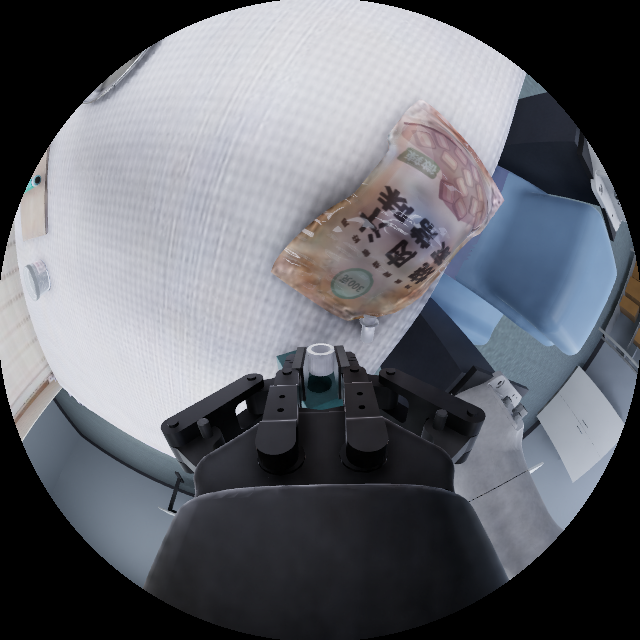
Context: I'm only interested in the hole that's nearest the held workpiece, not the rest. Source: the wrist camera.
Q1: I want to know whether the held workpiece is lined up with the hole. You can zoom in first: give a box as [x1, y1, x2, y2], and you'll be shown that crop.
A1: [280, 320, 380, 420]
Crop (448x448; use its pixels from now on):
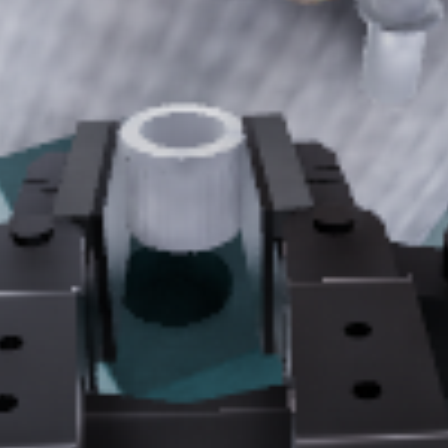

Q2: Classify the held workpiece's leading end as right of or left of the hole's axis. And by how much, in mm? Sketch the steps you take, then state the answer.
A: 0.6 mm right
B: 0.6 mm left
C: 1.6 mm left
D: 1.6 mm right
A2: Leading end at (184, 223), hole at (173, 281)
Gap along the axis ≈ 14.2 mm
Pushed straight in, it lands at (183, 284)
Its miss has a component of 9.8 px right
Scale that way ≈ 5.94 px/mm
Offset = 9.8 / 5.94 = 1.6 mm
=> D

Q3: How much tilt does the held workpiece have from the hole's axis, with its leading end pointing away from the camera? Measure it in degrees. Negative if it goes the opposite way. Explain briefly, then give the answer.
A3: If it were straight, the held workpiece would be seen about 47° from end-on
It's seen about 60° from end-on
Its rear end leans 60 - 47 = 13° away from the camera, so its leading end points towards the camera
=> -13

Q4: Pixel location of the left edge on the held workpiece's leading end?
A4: (125, 223)

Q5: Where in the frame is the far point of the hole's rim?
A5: (174, 240)

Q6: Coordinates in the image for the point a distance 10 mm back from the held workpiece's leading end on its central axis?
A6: (183, 167)

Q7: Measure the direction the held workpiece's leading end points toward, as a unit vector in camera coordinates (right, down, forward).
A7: [0.01, 0.96, 0.29]

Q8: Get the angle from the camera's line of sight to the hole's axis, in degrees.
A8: 43
